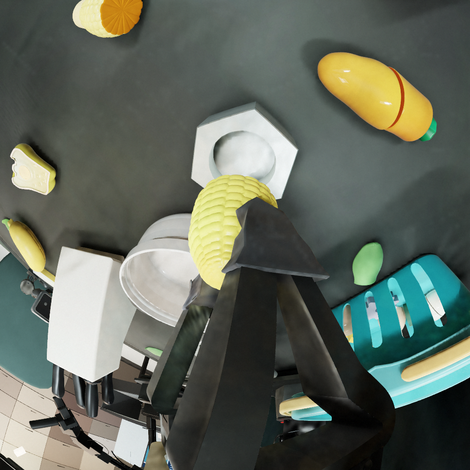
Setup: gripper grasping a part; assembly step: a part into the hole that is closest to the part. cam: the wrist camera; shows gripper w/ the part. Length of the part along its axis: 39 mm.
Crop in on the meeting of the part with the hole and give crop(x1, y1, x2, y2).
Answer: crop(130, 70, 340, 280)
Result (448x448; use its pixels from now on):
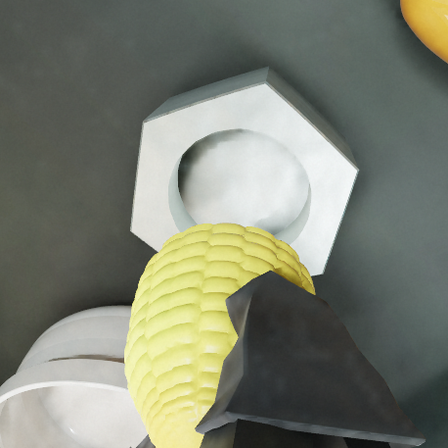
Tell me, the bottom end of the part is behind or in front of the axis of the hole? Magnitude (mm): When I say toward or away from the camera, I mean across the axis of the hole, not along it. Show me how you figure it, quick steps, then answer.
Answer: Leading end at [226, 297], hole at [238, 199]
Gap along the axis ≈ 36.0 mm
Pushed straight in, it lands at [240, 224]
Its miss has a component of 23.3 px away from the viewer
Scale that way ≈ 3.4 px/mm
Offset = 23.3 / 3.4 = 6.9 mm
=> 6.9 mm behind
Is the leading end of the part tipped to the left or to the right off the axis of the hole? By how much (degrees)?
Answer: 1° left
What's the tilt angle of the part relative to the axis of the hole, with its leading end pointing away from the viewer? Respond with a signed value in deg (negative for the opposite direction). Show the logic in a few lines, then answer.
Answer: If it were straight, the part would be seen about 34° from end-on
It's seen about 39° from end-on
Its tail end leans 39 - 34 = 5° away from the viewer, so its leading end points toward the viewer
=> -5
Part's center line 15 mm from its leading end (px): [218, 347]
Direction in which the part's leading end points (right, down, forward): [0.10, -0.71, 0.70]
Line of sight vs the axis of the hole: 23°
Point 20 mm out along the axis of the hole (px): [231, 232]
